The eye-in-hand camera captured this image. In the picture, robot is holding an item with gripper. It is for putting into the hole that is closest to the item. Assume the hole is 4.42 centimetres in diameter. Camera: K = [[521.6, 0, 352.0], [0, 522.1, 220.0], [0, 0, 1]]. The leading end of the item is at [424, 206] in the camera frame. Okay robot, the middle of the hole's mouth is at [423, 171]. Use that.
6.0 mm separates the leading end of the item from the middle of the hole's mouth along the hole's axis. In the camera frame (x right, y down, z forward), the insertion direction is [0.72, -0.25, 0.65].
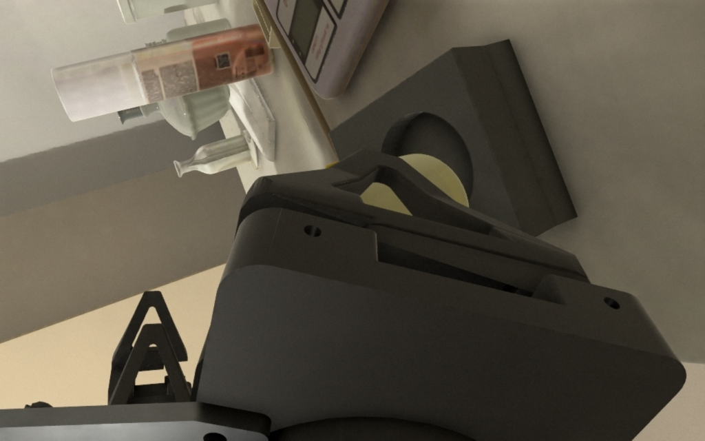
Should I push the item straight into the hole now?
Not yet. Tilt the item's tail end 4° away from the camera, pivoting on its leading end. Shift the item 12.6 mm up in the image. Then guide it straight in.
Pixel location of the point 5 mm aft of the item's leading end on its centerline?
[416, 209]
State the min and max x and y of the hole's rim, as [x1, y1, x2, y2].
[380, 111, 473, 228]
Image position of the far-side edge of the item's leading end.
[386, 218]
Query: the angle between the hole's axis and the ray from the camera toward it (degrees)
40°
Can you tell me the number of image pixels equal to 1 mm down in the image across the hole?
2.6
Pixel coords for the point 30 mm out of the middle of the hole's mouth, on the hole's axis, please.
[367, 188]
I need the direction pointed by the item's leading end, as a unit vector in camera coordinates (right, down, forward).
[0.67, -0.23, 0.70]
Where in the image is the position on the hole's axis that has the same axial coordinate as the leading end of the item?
[413, 174]
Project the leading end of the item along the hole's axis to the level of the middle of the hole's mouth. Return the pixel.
[434, 202]
